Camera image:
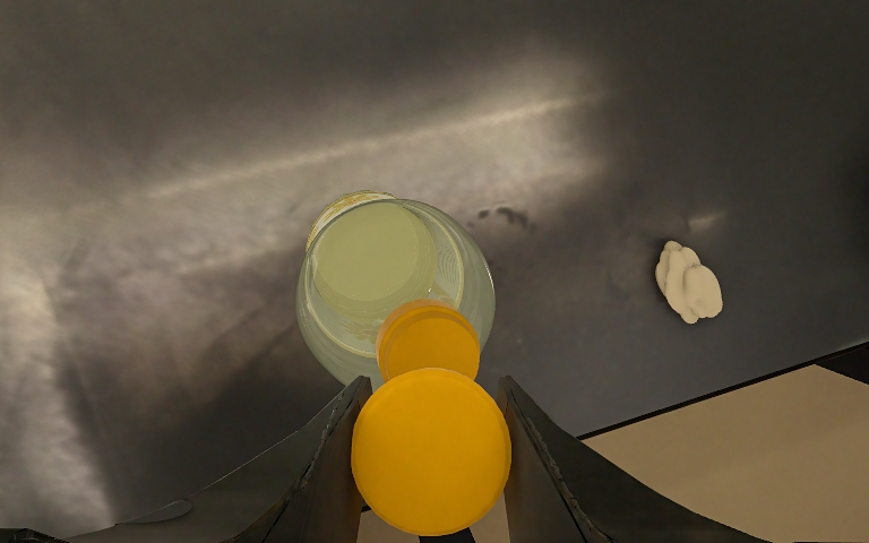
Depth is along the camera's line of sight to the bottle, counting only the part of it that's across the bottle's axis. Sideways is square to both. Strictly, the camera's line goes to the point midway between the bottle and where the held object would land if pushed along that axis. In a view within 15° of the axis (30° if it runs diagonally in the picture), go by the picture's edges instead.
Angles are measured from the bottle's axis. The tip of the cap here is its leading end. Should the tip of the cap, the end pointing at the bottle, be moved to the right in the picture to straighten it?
No
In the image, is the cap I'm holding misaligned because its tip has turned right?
Yes
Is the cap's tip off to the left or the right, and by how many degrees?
The right, 3.3°
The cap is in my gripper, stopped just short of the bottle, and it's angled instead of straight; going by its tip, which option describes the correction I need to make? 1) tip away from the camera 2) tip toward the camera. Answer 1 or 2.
2
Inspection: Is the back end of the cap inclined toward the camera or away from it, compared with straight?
The back end is inclined 22.0° toward the camera.
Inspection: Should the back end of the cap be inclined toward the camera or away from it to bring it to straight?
The back end should be inclined 22.0° away from the camera.
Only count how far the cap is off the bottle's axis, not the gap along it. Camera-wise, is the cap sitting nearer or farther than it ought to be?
farther
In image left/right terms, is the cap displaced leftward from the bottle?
Yes
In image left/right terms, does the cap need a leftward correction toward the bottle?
No
